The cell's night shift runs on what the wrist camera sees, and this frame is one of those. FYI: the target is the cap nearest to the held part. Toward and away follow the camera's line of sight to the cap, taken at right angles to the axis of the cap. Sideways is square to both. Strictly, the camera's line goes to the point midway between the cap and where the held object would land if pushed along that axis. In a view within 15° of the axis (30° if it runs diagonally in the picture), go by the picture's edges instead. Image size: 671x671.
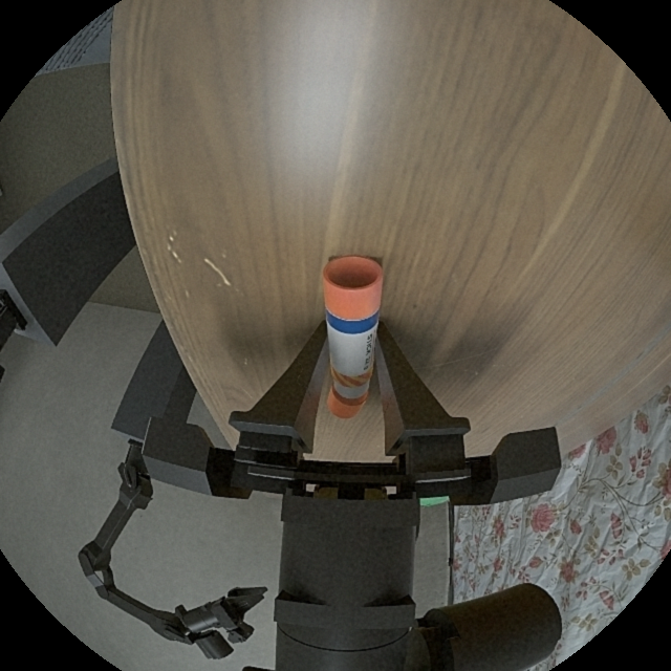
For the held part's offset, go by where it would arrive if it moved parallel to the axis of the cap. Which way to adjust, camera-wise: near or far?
Near.

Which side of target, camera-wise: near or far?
Far.

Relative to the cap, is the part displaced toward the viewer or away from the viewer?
Away from the viewer

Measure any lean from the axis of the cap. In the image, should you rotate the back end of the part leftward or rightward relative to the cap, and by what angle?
Rightward, 11°

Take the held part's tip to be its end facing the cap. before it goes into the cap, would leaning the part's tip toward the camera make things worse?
no

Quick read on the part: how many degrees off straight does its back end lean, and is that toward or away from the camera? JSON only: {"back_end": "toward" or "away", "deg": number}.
{"back_end": "toward", "deg": 5}

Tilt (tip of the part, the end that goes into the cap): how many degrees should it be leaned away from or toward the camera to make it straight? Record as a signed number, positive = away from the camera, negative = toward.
-5°
